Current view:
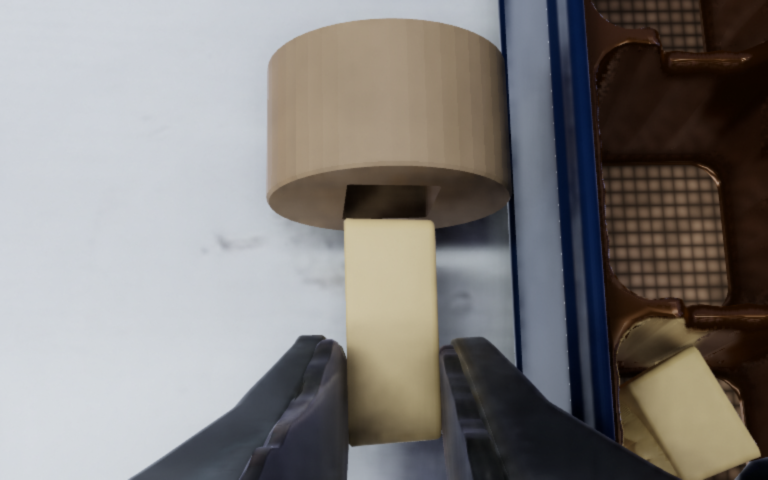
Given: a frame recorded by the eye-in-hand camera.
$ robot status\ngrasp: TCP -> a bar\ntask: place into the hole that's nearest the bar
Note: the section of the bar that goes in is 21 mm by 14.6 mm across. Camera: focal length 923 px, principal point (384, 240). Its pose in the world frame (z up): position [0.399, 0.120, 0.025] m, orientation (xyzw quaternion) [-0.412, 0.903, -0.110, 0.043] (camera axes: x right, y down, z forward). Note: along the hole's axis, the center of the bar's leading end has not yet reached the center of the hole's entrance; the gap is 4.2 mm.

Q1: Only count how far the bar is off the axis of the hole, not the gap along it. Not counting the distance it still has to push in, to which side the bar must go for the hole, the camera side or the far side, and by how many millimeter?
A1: To the far side, 2.1 mm.
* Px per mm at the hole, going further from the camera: 1.6
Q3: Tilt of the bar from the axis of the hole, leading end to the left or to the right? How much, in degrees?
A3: Left, 0.7 degrees
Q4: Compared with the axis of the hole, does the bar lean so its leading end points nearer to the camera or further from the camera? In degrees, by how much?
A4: Nearer, 7.2 degrees
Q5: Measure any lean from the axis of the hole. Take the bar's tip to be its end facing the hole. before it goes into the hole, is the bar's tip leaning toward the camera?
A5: yes
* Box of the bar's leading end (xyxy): [344, 215, 433, 232]
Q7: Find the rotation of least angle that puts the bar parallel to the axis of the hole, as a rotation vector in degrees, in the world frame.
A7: [5, 5, -1]
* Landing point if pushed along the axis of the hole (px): (387, 199)
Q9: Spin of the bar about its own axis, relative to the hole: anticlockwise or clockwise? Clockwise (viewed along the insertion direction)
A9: Anticlockwise
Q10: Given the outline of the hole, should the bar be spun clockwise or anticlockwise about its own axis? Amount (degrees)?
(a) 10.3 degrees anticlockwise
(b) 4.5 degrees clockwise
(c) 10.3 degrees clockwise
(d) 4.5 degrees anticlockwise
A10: b
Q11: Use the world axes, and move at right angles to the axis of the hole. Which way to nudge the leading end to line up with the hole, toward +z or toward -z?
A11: -z
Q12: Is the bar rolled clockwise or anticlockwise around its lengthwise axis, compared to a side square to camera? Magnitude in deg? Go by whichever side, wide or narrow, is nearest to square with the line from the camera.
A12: Clockwise, 0.9 degrees
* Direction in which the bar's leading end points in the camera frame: [-0.03, -0.99, 0.11]
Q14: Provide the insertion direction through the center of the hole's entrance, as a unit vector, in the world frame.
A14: [0.77, -0.64, 0.00]
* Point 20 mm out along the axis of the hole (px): (391, 318)
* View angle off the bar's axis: 82.6 degrees
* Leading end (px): (388, 224)
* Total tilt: 7.2 degrees
